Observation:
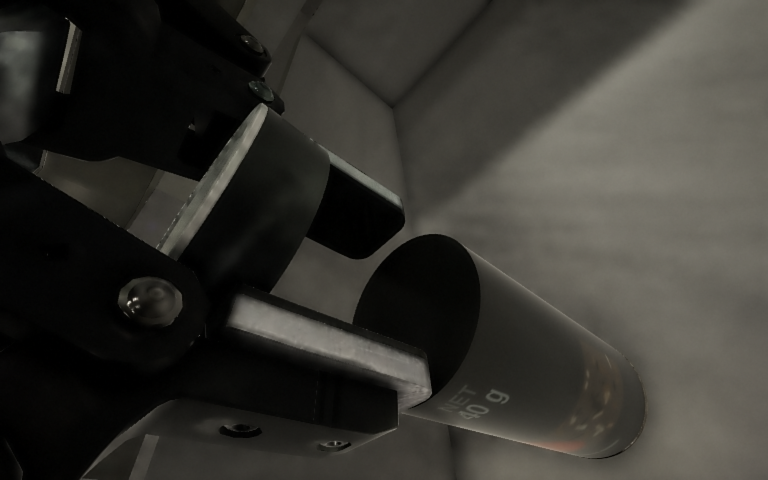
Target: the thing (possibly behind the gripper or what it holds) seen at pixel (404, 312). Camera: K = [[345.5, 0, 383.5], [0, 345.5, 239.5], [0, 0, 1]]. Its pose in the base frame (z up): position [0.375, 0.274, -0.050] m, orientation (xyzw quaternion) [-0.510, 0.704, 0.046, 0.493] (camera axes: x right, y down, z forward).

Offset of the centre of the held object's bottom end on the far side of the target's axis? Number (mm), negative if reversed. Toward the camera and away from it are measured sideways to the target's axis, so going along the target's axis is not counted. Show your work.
Leading end at (261, 238), target at (404, 312)
Gap along the axis ≈ 35.0 mm
Pushed straight on, it lands at (396, 303)
Its miss has a component of 11.3 px away from the camera
Scale that way ≈ 2.68 px/mm
Offset = 11.3 / 2.68 = 4.2 mm
Final answer: 4.2
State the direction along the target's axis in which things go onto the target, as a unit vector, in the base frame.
[0.00, 0.00, -1.00]
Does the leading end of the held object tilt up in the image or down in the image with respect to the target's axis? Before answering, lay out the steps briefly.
Leading end at (261, 238)
10 mm back along its center line: (209, 210)
If it were straight, that would be at (207, 213)
The difference has a component of 3.5 px up in the image
At about 5.89 px/mm, that's 3.5 / 5.89 = 0.6 mm
Its rear end leans asin(0.6 / 10) = 3° that way, so its leading end points down in the image
Final answer: Down
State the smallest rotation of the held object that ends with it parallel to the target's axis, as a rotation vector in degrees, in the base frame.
[-2, -2, 0]
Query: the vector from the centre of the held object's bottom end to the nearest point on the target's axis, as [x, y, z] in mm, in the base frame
[-3.6, -2.5, 0.0]
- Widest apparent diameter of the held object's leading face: 228 px
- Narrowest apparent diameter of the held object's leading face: 59 px
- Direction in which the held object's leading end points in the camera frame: [0.71, 0.49, 0.51]
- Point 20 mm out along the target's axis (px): (332, 279)
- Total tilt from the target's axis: 3°
